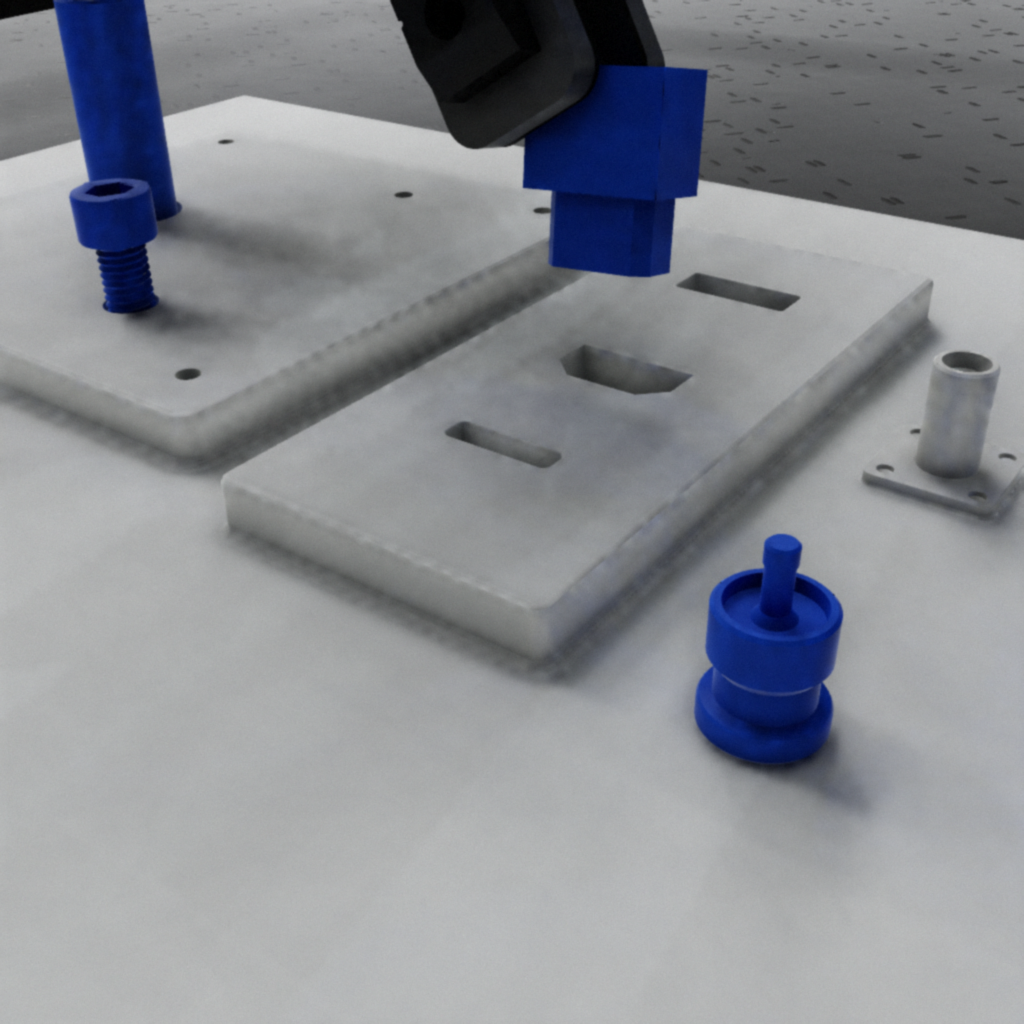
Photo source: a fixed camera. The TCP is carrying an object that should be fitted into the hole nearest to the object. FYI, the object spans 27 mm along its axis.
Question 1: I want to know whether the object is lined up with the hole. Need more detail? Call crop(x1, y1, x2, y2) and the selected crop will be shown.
crop(350, 0, 800, 450)
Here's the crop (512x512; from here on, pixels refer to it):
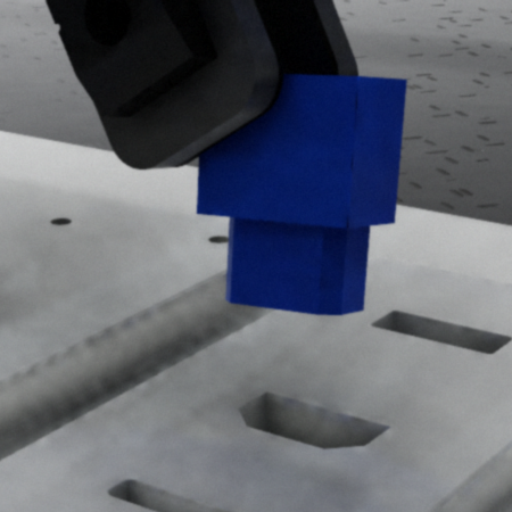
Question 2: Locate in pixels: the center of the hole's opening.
(306, 421)
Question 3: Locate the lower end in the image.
(289, 305)
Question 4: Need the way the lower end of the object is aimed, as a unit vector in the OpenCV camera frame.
[-0.04, 0.94, 0.33]
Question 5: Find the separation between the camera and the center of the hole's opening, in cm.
17.8 cm
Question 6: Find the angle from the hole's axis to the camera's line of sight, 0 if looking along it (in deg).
65 deg
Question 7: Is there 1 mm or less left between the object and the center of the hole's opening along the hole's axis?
No
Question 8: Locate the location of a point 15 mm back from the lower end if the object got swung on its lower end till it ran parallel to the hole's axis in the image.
(293, 184)
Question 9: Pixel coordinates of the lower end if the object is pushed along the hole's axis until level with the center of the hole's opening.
(286, 412)
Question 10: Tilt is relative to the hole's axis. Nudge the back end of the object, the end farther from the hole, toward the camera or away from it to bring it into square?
Toward the camera
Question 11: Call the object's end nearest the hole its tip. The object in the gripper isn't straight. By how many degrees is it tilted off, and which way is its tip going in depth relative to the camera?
13°, tip toward the camera
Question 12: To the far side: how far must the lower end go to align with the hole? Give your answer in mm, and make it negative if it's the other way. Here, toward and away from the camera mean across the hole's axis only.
-2.7
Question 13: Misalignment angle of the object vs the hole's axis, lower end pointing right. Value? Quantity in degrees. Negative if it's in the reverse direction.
-2
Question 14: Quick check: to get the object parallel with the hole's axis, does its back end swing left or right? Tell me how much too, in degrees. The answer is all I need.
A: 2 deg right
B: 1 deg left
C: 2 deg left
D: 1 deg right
C
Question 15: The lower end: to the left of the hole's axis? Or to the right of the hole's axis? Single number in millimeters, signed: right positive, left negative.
-2.6
